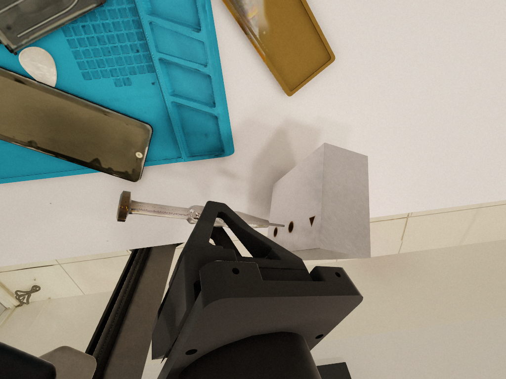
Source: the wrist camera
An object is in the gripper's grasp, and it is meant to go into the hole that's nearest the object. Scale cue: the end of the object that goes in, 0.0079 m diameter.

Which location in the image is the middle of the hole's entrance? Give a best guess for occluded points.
(290, 227)

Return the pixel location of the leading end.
(284, 225)

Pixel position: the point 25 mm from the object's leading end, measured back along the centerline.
(260, 223)

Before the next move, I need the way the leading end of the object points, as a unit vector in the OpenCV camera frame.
[0.86, 0.17, 0.49]

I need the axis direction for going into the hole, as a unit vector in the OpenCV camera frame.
[0.94, 0.23, 0.23]

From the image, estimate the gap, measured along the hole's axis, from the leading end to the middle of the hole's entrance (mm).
5

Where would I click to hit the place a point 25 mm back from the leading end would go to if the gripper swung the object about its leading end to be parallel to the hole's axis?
(257, 220)

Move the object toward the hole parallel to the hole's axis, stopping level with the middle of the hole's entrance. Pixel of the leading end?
(289, 227)

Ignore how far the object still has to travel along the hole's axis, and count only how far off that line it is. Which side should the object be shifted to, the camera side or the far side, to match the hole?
The camera side, 4 mm.

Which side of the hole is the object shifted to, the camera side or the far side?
The far side, 4 mm.

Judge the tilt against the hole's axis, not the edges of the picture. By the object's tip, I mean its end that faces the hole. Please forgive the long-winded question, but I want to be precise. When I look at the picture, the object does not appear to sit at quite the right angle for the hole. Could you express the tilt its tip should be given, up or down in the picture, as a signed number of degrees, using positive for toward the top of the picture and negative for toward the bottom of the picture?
-4°

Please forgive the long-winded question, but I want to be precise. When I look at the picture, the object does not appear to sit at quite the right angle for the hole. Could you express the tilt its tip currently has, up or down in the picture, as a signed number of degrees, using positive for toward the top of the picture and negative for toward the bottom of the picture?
+4°

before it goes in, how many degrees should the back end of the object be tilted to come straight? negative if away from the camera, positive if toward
-15°
